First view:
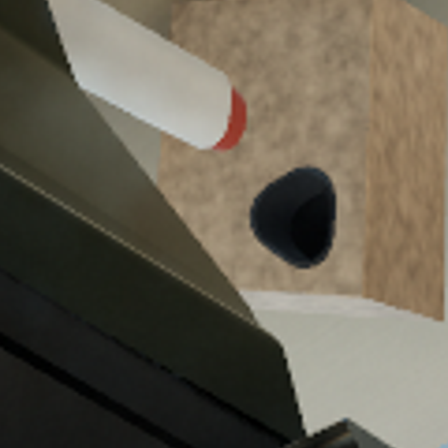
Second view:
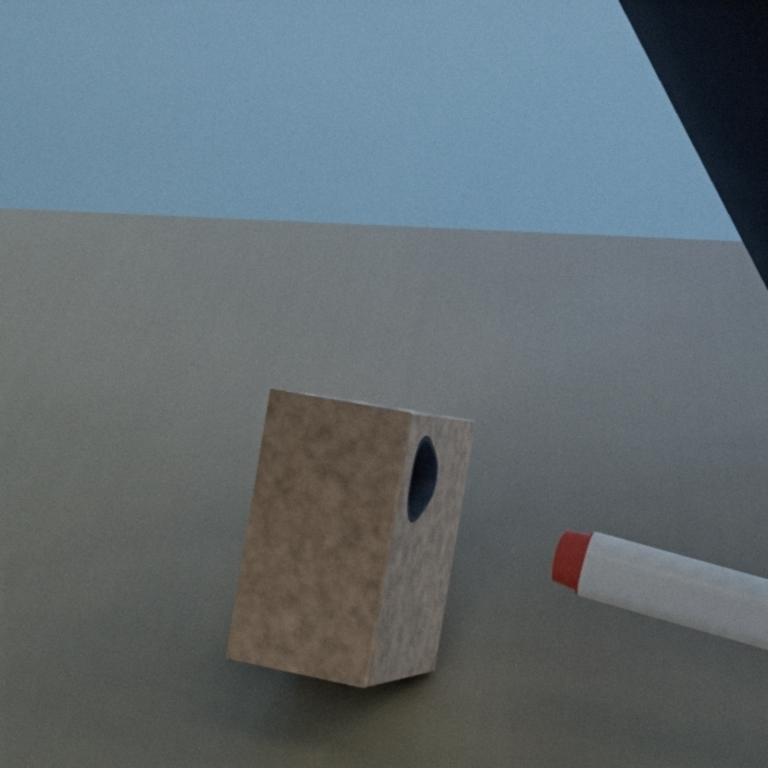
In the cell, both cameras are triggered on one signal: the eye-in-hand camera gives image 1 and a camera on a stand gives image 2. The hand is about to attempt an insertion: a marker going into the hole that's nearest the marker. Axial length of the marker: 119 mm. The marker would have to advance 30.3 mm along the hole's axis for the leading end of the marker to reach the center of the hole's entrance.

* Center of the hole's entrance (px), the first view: (295, 216)
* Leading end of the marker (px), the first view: (223, 121)
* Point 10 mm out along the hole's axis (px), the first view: (265, 205)
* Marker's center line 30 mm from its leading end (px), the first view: (106, 57)
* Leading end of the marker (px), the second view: (557, 554)
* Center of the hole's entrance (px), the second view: (422, 479)
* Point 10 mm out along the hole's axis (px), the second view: (470, 487)
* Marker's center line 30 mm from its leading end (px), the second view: (711, 598)
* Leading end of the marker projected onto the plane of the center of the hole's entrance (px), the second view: (408, 526)
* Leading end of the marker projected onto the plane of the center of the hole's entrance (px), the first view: (319, 161)

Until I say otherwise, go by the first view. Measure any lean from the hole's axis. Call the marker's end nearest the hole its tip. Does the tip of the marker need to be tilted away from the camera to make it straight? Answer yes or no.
yes

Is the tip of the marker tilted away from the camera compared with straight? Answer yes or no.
no

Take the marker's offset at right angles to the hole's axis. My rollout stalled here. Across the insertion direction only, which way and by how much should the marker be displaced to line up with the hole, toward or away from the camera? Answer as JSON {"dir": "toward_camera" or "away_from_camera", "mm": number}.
{"dir": "away_from_camera", "mm": 0.9}

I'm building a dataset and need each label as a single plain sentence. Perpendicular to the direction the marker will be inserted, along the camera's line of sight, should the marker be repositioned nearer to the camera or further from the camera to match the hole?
It should be repositioned further from the camera.

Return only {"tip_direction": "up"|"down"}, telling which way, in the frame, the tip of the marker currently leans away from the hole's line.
{"tip_direction": "down"}

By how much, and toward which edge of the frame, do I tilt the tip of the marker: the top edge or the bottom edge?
4.1° toward the top edge

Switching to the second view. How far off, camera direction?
3.4 mm too close to the camera.

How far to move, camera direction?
3.4 mm away from the camera.
